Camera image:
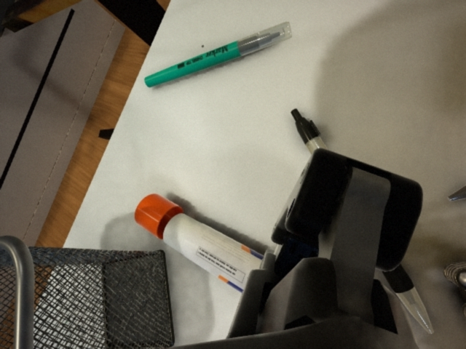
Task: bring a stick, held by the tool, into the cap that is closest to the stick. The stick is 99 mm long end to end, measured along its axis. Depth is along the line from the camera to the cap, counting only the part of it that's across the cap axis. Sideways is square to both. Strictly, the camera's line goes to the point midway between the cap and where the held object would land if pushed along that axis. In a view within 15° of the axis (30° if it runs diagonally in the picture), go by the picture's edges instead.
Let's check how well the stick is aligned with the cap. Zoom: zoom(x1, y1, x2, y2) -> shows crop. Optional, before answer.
zoom(130, 150, 270, 290)
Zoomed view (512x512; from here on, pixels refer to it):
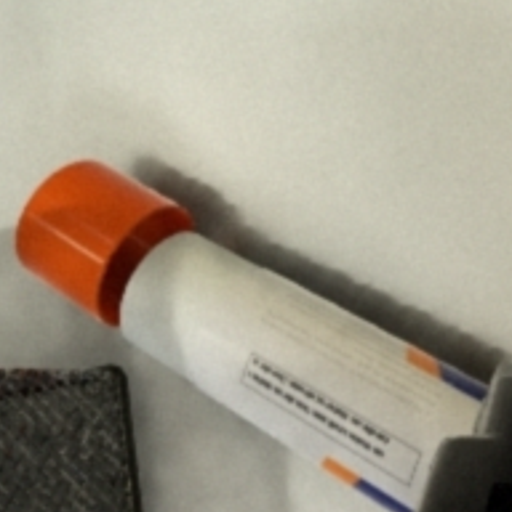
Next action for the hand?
Tilt the stick's rear end 4° to the far side, pivoting on its leading end. Move the stick 1.7 mm toward the top of the picture and 2.4 mm to the near side. Then push it straight in.
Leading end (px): (167, 288)
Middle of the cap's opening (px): (148, 267)
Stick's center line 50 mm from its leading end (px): (368, 406)
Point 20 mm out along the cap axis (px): (222, 313)
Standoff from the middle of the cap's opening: 5.0 mm
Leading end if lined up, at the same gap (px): (166, 278)
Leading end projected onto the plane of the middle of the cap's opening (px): (149, 277)
